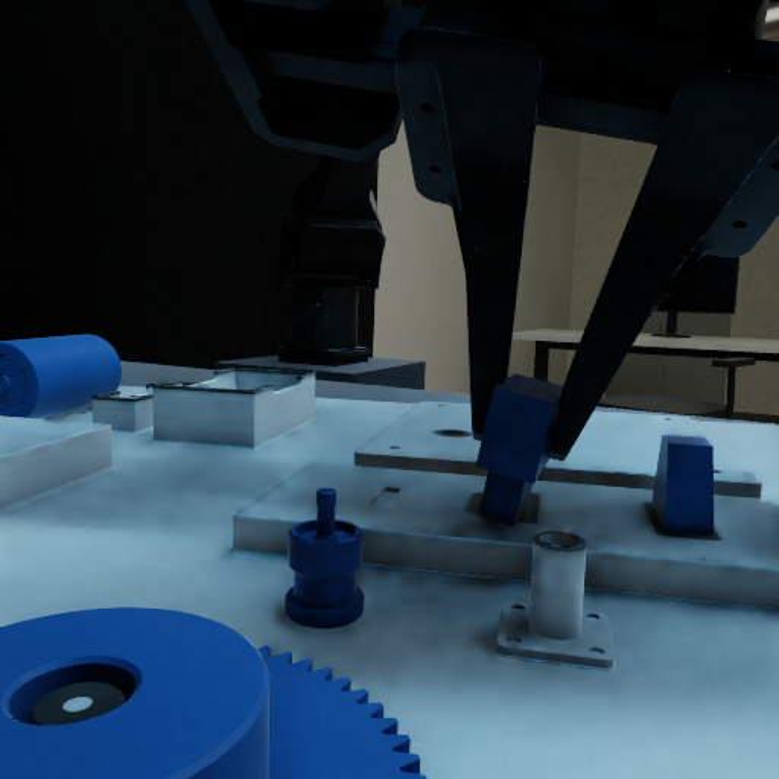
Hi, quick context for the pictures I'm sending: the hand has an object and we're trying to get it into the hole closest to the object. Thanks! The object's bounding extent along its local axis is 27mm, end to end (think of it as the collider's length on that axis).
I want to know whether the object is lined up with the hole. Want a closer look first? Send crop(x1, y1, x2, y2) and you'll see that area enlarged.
crop(350, 330, 640, 620)
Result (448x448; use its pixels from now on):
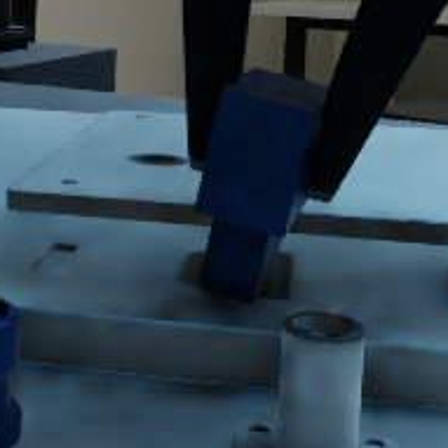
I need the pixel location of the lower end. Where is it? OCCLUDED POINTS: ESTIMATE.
[236, 276]
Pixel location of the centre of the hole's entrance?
[237, 270]
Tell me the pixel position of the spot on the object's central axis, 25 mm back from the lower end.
[279, 100]
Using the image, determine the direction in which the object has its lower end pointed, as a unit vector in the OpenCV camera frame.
[-0.19, 0.96, 0.22]
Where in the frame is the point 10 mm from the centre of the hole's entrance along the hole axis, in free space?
[240, 202]
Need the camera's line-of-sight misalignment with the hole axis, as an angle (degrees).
74 degrees
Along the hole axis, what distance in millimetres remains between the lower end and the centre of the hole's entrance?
2.0 mm
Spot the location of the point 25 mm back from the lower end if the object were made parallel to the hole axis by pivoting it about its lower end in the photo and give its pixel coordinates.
[245, 94]
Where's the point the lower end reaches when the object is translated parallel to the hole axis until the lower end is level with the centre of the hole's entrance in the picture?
[235, 291]
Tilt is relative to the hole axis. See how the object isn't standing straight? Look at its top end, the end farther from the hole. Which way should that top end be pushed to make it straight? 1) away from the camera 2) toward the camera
1
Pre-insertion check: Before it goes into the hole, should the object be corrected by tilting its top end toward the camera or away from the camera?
Its top end should be tilted 4° away from the camera.
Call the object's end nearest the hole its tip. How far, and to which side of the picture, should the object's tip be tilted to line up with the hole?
10° to the right
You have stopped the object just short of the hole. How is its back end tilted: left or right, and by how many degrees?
Right, 10°
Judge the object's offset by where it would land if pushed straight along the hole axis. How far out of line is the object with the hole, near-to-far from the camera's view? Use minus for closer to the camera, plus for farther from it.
-10.2 mm
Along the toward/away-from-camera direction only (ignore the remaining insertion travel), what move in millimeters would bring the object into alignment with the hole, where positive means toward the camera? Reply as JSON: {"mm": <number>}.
{"mm": -10.2}
